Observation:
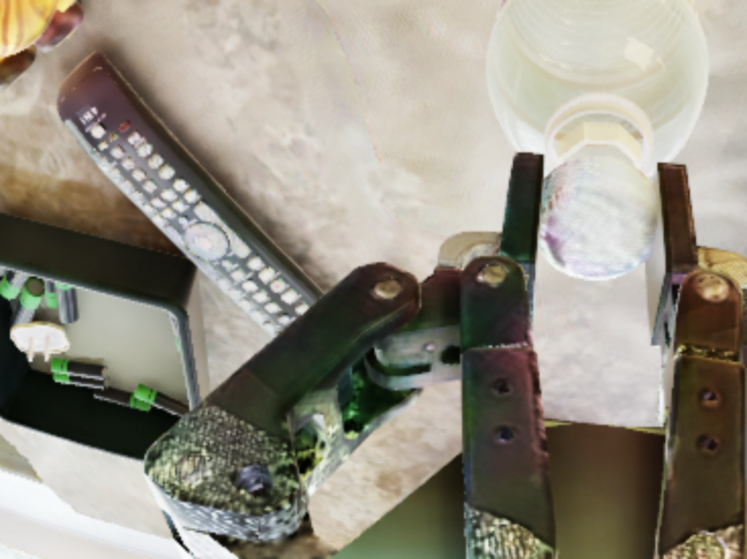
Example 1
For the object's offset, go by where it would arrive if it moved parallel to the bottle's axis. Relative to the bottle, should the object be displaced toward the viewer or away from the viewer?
Away from the viewer

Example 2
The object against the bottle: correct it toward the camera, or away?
away

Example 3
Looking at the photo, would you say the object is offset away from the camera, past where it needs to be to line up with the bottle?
No

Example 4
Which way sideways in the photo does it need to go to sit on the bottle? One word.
right

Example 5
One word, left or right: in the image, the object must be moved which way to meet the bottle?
right

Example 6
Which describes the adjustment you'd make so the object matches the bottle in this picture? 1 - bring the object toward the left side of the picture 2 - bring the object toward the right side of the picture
2
